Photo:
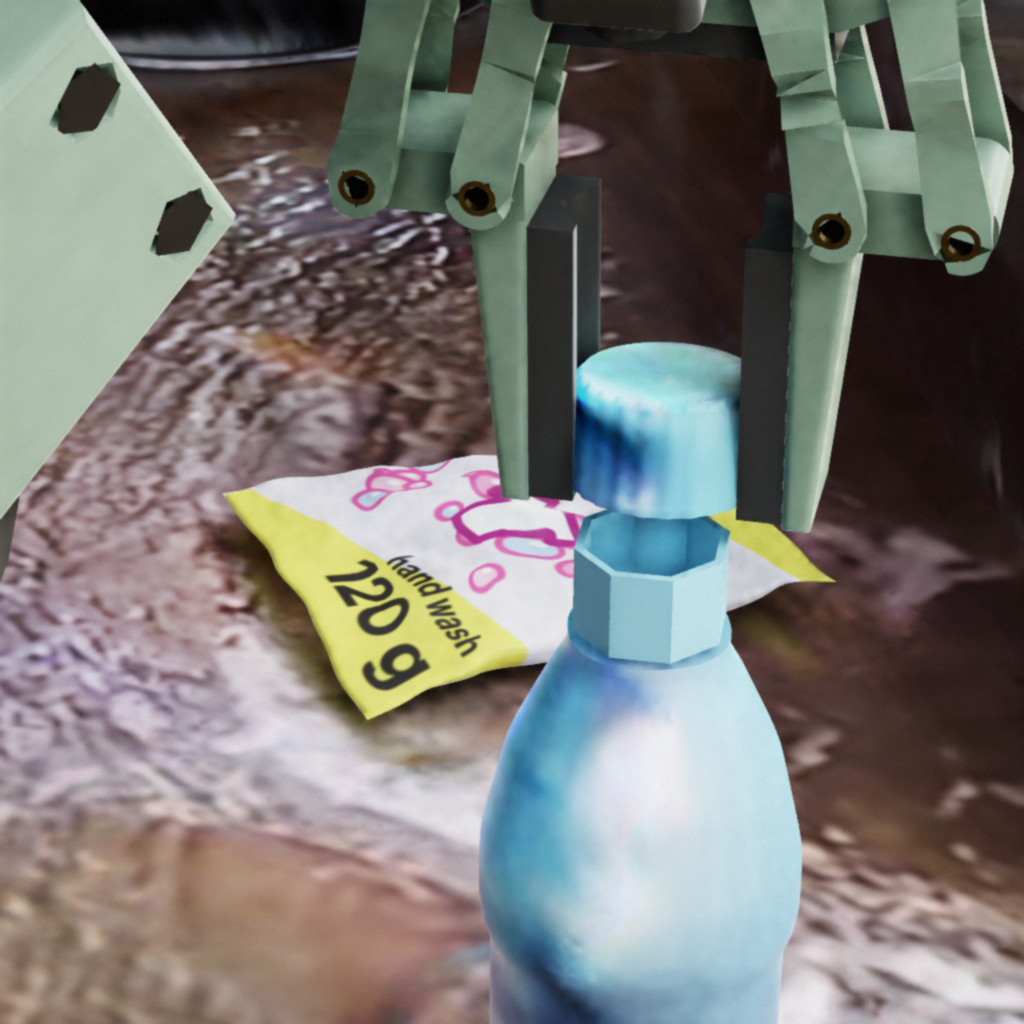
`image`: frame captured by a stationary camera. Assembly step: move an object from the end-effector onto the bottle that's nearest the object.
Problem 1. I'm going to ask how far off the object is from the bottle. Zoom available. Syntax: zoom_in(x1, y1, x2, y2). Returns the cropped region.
zoom_in(490, 310, 810, 630)
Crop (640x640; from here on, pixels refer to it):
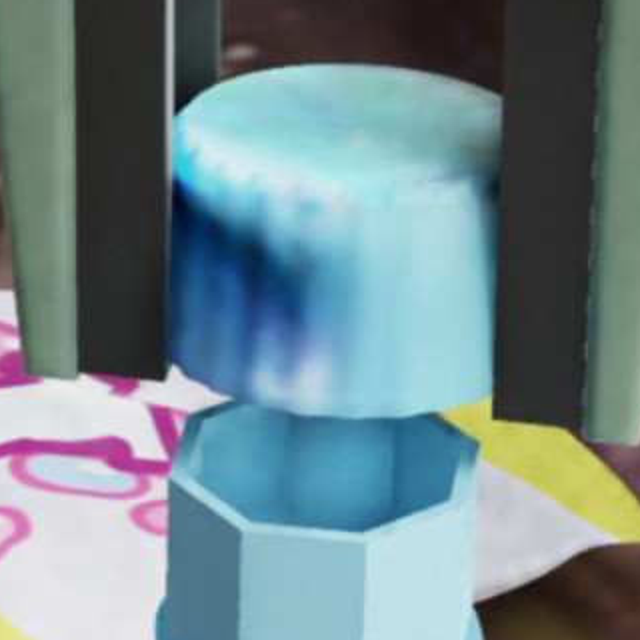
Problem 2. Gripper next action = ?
Tilt the object's back end 7 degrees to the near side, pivoting on its bottom. Shift the object 0.001 m left and 0.008 m to the near side. Then push it straight on.
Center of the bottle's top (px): (324, 459)
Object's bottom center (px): (345, 344)
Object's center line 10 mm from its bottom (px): (350, 233)
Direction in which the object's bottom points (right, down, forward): [-0.02, 0.92, 0.40]
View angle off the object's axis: 67 degrees
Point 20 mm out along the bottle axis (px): (331, 248)
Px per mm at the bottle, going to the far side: 6.2
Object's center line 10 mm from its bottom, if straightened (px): (349, 239)
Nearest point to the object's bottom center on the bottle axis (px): (326, 392)
